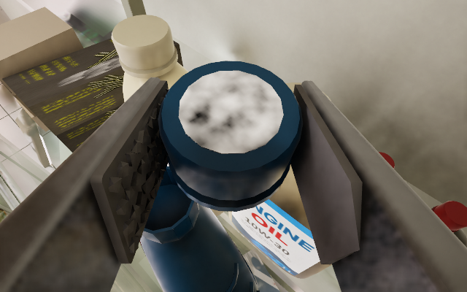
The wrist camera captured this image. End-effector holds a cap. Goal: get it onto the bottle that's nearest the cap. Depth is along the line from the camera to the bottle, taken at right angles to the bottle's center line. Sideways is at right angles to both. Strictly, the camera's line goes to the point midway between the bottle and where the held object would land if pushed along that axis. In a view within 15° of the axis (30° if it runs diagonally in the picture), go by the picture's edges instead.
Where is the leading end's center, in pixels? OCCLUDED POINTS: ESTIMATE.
[229, 152]

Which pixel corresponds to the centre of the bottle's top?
[159, 197]

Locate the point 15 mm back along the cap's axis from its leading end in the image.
[230, 128]

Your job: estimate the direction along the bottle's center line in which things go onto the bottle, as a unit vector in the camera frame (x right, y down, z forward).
[-0.01, 0.55, 0.84]

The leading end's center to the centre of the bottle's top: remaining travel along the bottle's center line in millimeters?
47 mm

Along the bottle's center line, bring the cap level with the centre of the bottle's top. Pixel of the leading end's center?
[229, 201]

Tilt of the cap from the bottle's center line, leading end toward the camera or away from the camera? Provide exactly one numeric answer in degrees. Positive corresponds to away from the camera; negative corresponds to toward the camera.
3

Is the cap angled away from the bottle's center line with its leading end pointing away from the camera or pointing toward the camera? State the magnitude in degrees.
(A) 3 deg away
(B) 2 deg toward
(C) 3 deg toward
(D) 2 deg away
A

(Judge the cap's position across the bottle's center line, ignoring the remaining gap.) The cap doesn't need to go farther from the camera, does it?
Yes, it does.

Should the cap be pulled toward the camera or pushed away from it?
pushed
